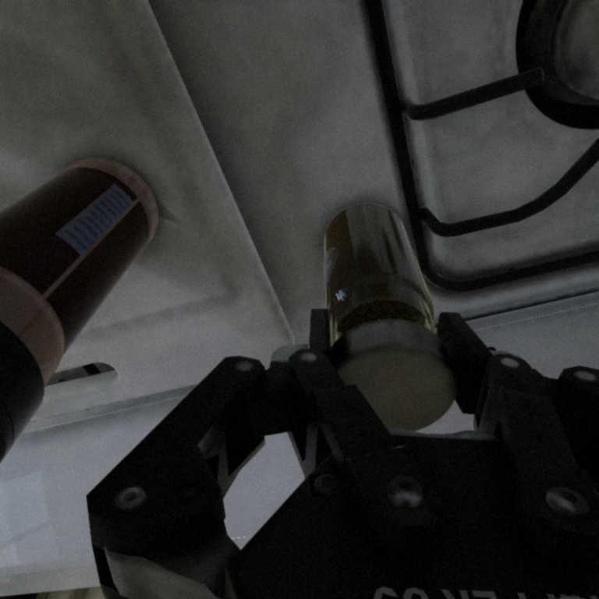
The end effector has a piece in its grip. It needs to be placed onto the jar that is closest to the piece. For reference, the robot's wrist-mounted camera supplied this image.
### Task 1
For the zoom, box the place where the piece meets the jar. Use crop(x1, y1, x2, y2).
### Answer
crop(270, 240, 480, 450)
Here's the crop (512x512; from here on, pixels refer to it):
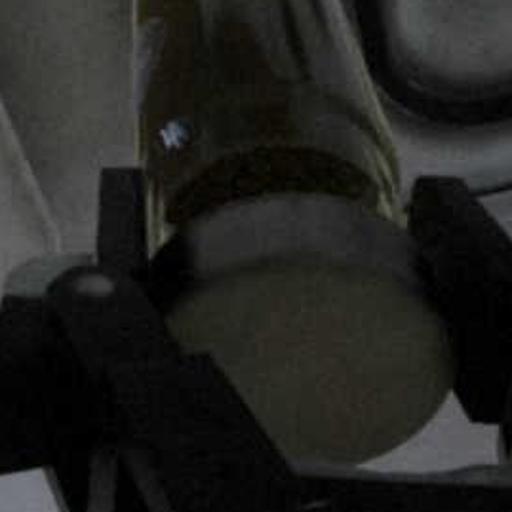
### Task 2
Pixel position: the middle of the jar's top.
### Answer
(274, 240)
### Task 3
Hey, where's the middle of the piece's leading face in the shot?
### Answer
(283, 310)
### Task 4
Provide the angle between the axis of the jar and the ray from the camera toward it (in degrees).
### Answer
40°
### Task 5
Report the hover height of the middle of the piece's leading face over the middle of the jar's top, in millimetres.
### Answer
11.1 mm
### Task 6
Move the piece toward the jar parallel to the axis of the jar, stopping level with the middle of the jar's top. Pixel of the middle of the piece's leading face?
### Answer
(275, 262)
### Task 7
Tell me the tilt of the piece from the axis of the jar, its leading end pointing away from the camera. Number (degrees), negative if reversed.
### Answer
1
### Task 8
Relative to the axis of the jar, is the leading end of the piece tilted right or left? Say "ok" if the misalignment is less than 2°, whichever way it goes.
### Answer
ok
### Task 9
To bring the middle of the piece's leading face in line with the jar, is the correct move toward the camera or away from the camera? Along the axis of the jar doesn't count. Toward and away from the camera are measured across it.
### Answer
Toward
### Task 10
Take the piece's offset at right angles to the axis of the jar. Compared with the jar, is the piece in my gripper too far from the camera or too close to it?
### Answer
It's too far from the camera.
